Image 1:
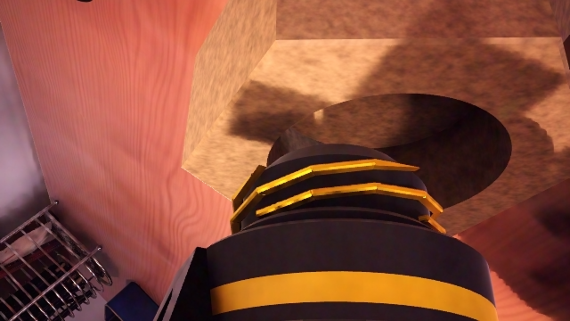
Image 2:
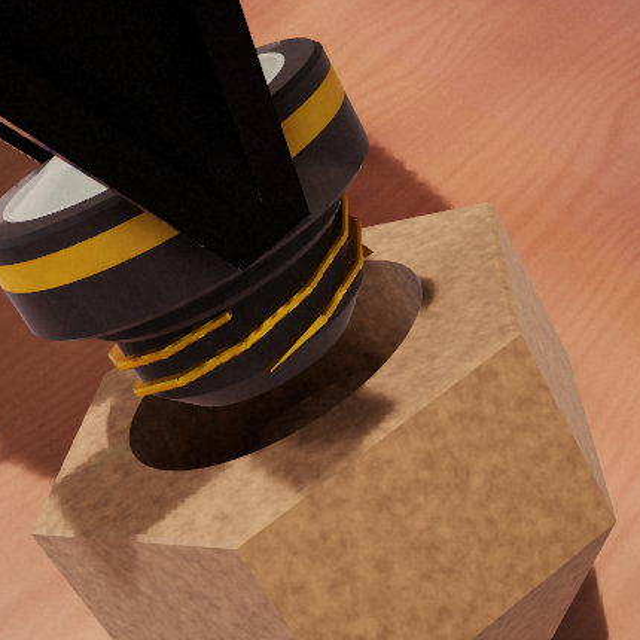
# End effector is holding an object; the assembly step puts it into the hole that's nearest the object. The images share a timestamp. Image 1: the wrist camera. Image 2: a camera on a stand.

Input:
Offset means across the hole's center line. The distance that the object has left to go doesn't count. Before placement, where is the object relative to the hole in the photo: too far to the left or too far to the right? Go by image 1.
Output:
It's too far to the left.
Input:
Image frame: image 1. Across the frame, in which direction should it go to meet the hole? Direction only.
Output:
right
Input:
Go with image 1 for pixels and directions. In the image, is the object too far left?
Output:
Yes
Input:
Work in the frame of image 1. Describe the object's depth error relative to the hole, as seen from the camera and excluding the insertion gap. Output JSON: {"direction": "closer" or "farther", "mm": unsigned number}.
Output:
{"direction": "closer", "mm": 11.3}
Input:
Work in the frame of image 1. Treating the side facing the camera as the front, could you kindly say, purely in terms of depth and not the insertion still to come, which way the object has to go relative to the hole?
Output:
Toward the back
